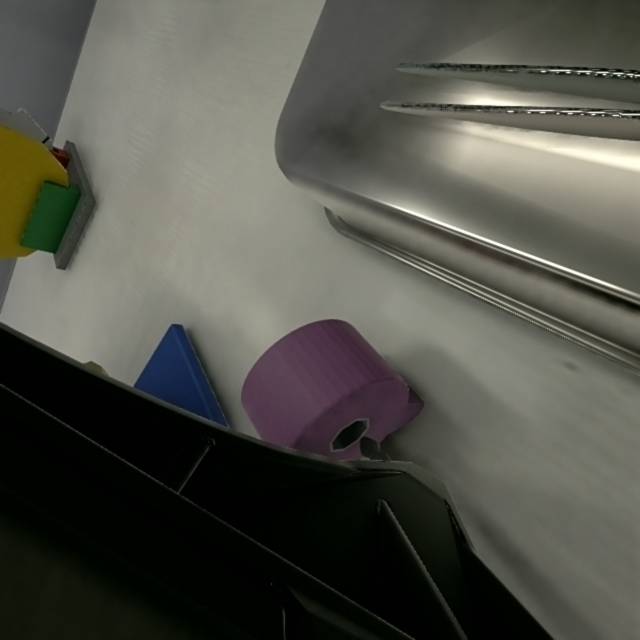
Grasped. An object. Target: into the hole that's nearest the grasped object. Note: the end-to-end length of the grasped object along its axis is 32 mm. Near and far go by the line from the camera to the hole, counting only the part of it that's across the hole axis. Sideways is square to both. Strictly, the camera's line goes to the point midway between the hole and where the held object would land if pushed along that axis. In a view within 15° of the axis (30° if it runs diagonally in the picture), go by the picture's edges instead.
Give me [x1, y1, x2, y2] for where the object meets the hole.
[300, 400, 400, 500]
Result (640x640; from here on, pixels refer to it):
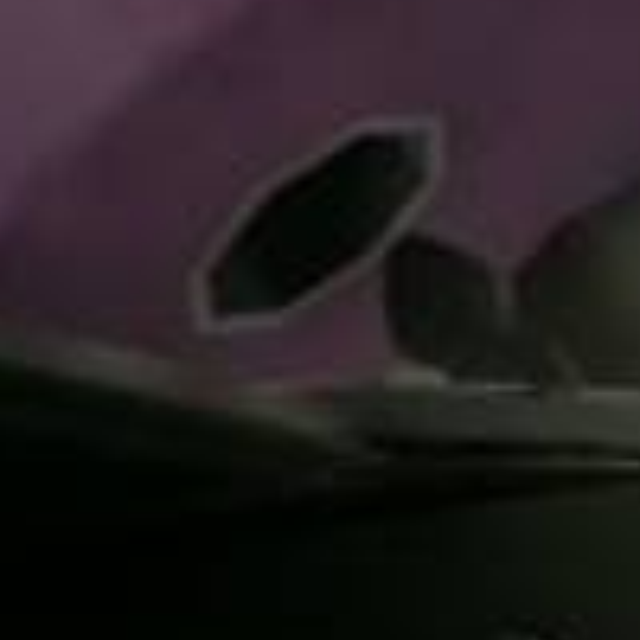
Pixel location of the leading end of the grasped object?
[398, 245]
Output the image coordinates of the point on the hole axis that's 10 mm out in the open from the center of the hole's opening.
[446, 394]
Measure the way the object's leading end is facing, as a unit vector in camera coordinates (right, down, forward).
[-0.51, -0.61, 0.61]
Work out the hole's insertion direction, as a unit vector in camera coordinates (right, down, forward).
[-0.53, -0.61, 0.59]
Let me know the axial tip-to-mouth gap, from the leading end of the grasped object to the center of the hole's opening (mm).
1.8 mm
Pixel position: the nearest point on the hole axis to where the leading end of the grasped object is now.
[342, 254]
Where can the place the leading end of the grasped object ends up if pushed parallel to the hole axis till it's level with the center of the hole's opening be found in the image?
[376, 216]
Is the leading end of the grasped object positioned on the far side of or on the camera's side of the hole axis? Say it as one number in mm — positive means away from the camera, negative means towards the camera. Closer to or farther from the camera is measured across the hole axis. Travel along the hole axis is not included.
3.5
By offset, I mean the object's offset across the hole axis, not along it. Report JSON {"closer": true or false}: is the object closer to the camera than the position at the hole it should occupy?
{"closer": false}
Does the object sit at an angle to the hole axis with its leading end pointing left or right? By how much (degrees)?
Right, 0.9°
